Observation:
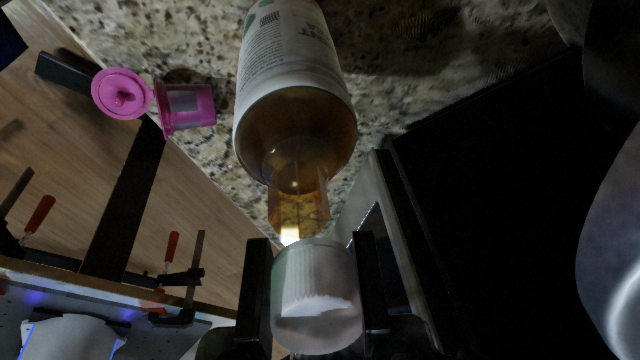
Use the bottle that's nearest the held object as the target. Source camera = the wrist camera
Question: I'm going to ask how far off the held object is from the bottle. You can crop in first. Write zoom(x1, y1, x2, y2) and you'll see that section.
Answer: zoom(220, 150, 430, 360)
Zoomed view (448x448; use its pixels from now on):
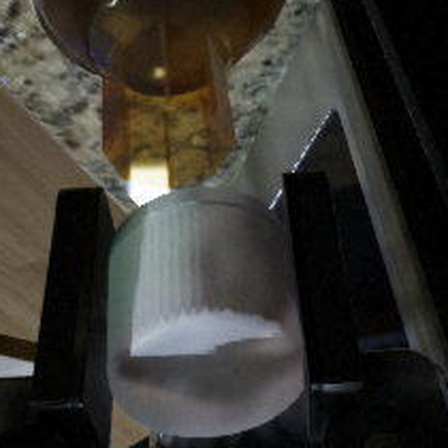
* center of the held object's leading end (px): (198, 252)
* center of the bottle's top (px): (169, 148)
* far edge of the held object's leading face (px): (204, 310)
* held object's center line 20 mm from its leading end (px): (210, 354)
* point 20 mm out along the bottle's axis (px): (177, 234)
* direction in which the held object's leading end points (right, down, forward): [-0.10, -0.57, 0.82]
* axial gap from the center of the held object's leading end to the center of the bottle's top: 24.6 mm
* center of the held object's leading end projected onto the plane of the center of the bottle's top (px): (186, 143)
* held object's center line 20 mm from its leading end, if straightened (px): (211, 365)
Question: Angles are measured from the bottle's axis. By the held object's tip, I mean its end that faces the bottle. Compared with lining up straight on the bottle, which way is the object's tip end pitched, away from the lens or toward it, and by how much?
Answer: Away from the lens, 8°
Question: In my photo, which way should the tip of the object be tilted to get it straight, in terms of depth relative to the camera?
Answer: Toward the camera
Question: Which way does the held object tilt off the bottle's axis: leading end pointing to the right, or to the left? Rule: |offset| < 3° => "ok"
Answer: ok
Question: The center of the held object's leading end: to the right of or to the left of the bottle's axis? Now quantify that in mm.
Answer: right, 3.3 mm
